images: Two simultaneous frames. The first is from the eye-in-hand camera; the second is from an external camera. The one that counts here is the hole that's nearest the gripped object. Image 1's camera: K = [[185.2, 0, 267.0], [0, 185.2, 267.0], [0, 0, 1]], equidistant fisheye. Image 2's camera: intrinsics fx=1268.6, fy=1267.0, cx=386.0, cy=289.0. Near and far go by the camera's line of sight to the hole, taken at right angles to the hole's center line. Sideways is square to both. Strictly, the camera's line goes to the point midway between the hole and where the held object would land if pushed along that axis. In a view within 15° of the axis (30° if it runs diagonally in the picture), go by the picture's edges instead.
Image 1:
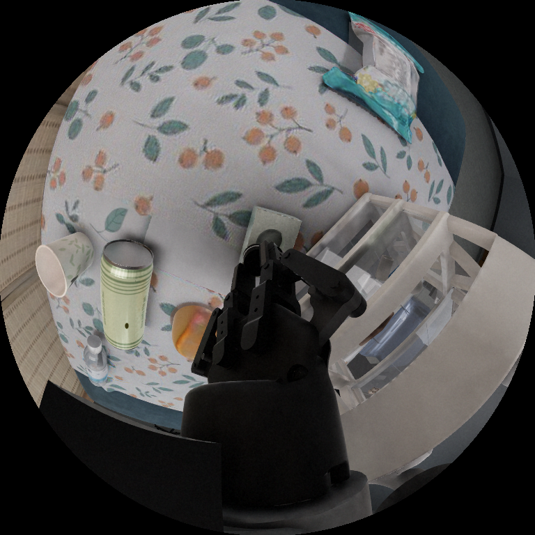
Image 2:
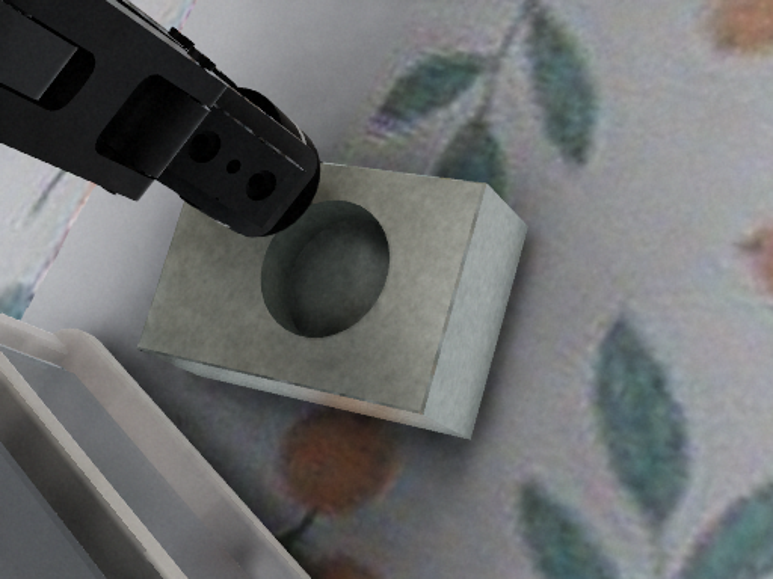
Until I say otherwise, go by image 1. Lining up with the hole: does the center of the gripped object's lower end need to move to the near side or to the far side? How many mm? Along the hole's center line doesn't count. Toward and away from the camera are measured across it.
Near side, 0.6 mm
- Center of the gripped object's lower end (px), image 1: [255, 255]
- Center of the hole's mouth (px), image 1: [270, 243]
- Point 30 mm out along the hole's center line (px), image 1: [277, 253]
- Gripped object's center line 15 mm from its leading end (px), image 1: [257, 261]
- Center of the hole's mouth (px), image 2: [323, 267]
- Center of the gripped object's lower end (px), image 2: [269, 182]
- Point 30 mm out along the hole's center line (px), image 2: [256, 222]
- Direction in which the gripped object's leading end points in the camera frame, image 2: [0.40, 0.29, 0.87]
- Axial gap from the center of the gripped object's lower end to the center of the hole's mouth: 10.4 mm
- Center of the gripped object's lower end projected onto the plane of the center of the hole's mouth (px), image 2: [291, 198]
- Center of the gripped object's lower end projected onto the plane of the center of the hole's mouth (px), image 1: [254, 252]
